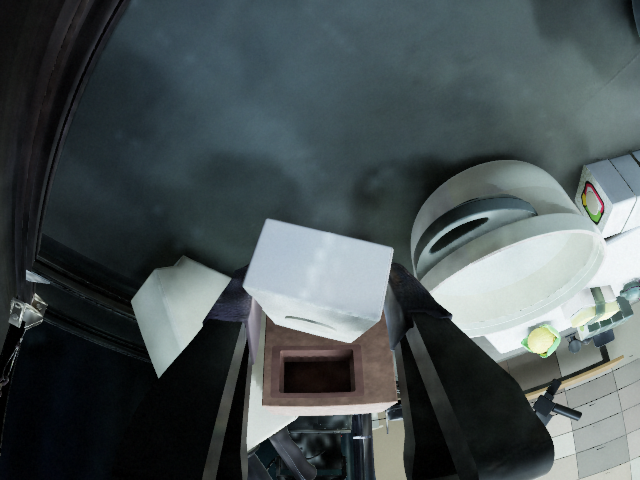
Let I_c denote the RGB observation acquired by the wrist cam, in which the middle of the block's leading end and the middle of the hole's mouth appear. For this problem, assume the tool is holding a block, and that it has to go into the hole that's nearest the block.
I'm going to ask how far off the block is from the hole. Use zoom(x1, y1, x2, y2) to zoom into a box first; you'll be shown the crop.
zoom(120, 120, 480, 480)
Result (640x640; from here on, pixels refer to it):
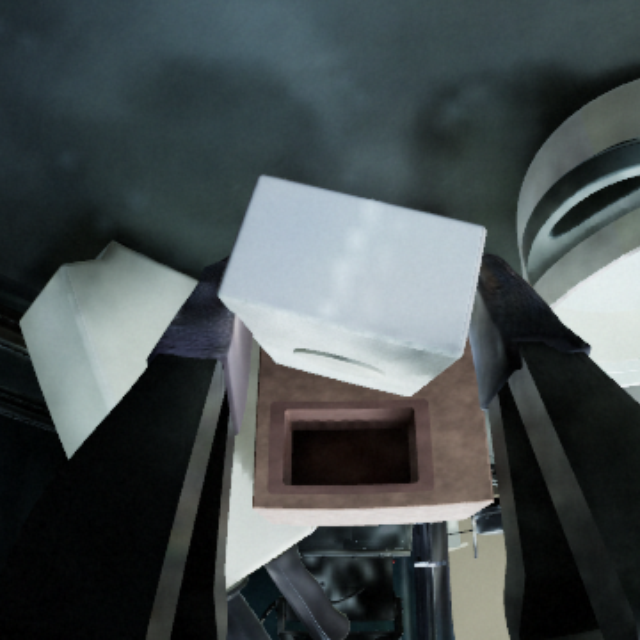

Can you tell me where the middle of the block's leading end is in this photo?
(352, 342)

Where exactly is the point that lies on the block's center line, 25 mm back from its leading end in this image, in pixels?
(352, 323)

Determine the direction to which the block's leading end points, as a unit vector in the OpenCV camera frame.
[-0.01, 0.39, 0.92]

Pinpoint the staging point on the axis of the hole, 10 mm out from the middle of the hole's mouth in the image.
(349, 438)

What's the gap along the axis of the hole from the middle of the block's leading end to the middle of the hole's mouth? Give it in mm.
Hard to tell when looking along the axis: about 24 to 43 mm. A look from the side would settle it.

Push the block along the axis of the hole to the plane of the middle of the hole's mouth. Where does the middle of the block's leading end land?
(352, 382)

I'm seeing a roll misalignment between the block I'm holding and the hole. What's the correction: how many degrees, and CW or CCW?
15° CCW

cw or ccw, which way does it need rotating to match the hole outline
ccw

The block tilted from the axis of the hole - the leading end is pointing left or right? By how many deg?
0°

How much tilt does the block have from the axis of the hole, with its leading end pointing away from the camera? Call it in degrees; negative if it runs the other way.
+14

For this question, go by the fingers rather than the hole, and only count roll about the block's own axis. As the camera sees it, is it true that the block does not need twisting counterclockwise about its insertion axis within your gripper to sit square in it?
No

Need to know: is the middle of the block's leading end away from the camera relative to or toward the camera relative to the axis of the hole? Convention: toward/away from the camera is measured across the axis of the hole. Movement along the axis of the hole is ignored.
Away

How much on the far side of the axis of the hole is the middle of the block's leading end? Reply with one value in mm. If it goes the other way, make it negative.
+21.6
